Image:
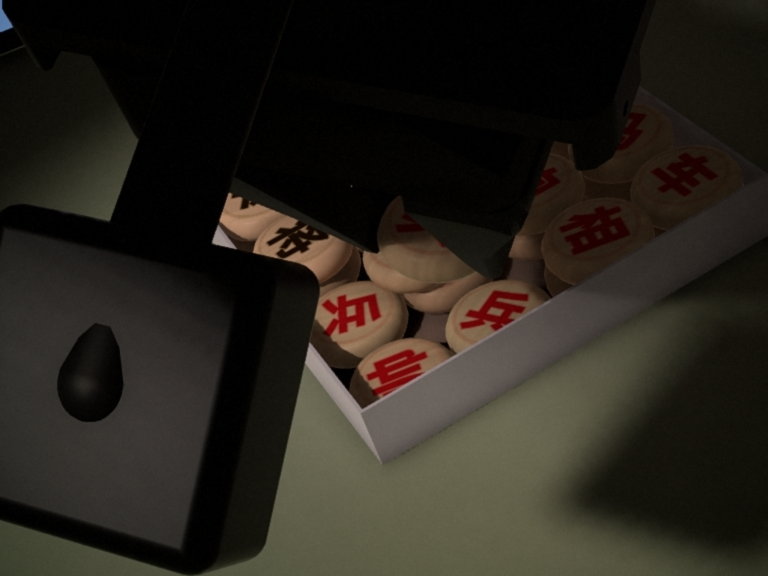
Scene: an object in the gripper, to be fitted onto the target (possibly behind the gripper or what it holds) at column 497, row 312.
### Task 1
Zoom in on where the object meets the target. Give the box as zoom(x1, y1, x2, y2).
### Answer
zoom(280, 90, 680, 490)
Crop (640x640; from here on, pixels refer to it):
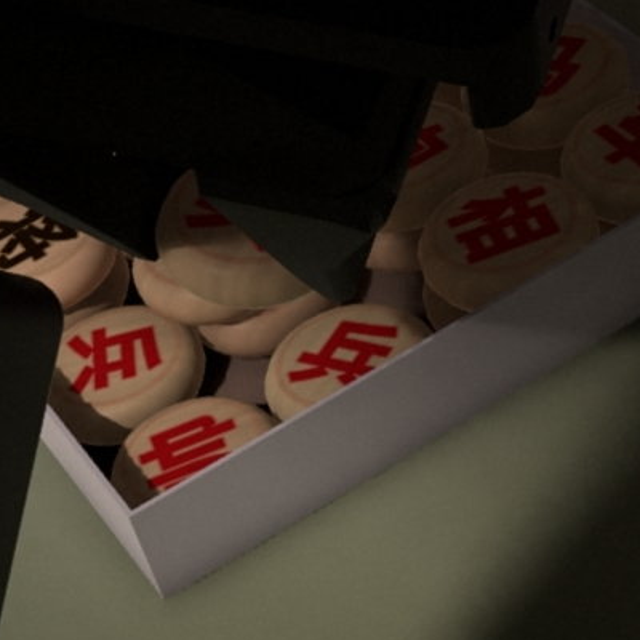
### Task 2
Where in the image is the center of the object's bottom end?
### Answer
[256, 249]
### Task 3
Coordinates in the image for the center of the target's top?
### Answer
[347, 355]
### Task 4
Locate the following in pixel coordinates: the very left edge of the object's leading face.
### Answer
[164, 267]
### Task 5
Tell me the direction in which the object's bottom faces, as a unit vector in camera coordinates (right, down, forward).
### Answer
[0.08, 0.70, 0.71]
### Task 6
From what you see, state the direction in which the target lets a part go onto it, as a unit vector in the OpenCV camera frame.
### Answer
[0.28, 0.73, 0.62]
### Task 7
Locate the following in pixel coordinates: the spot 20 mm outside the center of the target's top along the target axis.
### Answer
[313, 254]
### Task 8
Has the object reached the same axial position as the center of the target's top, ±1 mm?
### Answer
no
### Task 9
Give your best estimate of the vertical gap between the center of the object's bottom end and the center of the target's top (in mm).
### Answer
33.7 mm
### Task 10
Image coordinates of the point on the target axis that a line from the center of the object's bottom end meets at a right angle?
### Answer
[289, 181]
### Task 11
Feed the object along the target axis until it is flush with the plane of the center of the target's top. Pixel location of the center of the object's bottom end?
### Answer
[317, 424]
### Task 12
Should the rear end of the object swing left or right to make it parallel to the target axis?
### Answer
left
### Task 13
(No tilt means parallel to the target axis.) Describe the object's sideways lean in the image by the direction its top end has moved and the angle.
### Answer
Right, 11°
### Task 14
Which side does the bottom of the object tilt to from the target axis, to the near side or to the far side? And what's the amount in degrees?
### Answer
far side, 6°
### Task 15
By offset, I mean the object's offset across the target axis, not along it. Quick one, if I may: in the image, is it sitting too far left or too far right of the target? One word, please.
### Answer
left
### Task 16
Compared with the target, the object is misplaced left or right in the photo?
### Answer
Left
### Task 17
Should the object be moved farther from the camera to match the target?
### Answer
Yes
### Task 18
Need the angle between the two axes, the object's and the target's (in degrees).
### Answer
12°
